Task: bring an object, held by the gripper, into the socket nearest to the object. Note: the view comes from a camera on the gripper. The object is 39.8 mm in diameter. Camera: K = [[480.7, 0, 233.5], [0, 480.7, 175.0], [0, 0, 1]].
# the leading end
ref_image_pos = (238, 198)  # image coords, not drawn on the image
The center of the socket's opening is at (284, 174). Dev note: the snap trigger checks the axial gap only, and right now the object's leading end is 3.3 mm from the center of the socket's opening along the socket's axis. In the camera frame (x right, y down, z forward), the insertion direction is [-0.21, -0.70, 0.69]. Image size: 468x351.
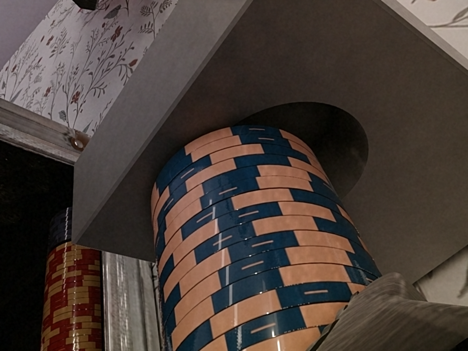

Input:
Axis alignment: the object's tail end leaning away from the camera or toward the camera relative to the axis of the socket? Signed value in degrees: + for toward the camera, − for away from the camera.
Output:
7
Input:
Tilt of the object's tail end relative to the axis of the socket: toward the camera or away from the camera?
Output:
toward
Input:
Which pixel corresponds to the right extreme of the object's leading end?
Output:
(321, 169)
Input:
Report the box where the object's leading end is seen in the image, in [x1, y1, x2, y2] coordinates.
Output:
[151, 124, 322, 259]
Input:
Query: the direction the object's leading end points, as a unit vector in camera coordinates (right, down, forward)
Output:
[-0.19, -0.61, 0.77]
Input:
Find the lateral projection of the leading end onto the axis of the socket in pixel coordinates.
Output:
(288, 184)
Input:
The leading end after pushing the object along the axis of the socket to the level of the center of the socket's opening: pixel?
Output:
(235, 188)
